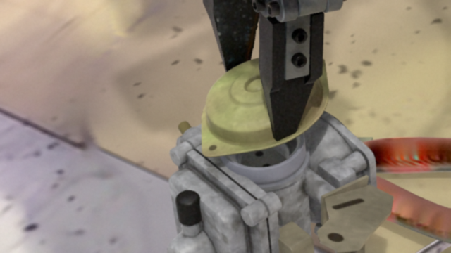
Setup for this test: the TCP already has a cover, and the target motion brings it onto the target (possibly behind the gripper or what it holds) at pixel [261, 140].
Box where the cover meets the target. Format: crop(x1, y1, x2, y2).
crop(180, 0, 370, 190)
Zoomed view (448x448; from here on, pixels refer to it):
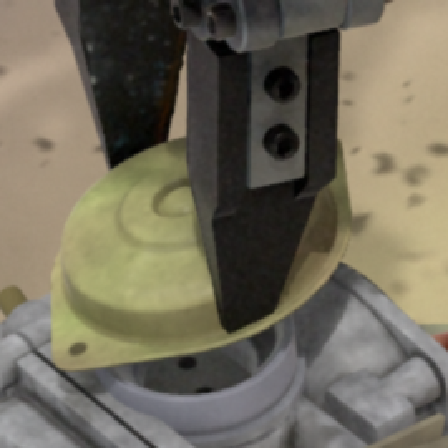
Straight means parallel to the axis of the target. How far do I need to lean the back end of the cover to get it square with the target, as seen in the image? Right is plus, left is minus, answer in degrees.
11.3°
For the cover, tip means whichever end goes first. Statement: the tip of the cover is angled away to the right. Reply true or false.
true
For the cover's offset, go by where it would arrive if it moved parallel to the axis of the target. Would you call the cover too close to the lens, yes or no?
No
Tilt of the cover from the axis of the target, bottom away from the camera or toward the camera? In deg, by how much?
1.2° toward
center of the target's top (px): [192, 331]
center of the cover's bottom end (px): [200, 251]
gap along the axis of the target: 9.5 mm
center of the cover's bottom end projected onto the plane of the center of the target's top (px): [204, 294]
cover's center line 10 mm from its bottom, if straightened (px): [196, 205]
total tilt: 11.3°
